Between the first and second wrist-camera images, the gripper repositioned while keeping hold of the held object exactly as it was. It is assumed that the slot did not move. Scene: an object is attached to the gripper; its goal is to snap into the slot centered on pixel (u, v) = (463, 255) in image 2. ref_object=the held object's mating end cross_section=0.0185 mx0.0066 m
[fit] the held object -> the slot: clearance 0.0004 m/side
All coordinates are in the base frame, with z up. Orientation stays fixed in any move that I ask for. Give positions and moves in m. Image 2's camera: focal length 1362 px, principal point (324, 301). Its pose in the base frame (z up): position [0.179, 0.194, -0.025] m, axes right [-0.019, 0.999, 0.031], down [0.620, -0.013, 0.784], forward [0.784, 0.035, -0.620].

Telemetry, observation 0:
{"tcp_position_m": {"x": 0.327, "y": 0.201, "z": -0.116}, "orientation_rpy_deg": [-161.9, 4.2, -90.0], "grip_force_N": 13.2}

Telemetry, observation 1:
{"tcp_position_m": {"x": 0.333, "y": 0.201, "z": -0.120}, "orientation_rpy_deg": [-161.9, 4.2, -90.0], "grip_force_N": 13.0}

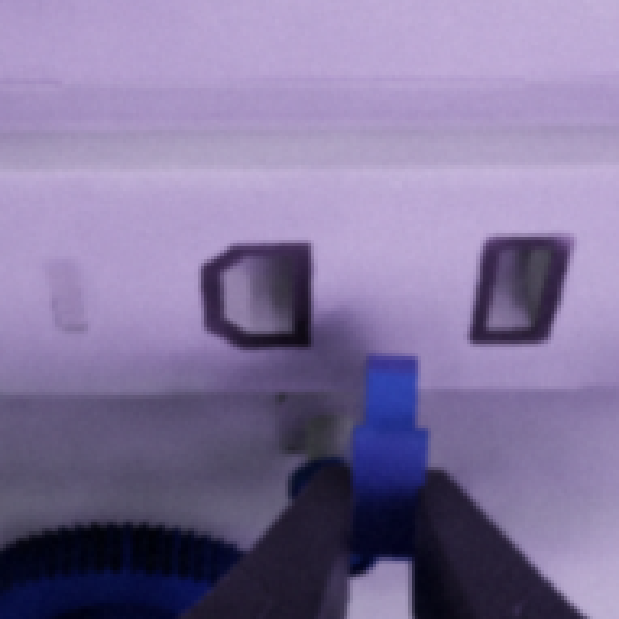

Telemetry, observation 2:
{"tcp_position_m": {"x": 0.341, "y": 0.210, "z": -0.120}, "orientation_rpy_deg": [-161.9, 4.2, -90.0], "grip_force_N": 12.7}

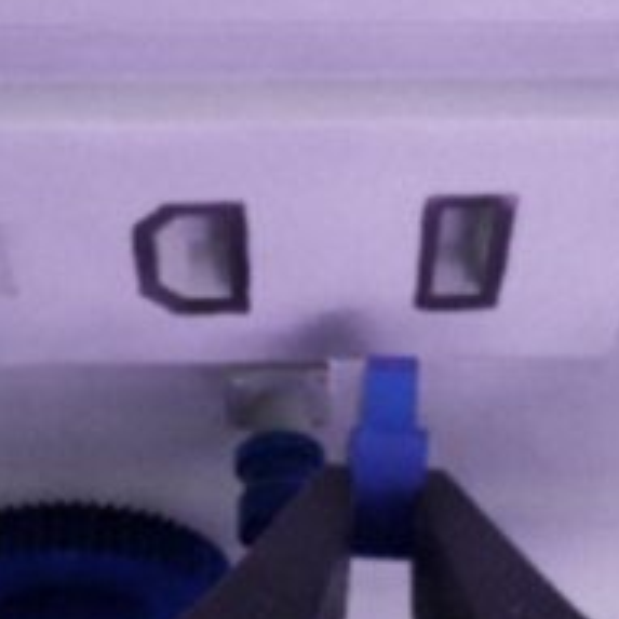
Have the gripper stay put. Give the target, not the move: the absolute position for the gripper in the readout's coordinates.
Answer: {"x": 0.341, "y": 0.210, "z": -0.120}
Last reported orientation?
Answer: [-161.9, 4.2, -90.0]
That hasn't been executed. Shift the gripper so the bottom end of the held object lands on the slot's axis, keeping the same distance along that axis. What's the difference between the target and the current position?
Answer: {"x": -0.011, "y": 0.011, "z": 0.000}
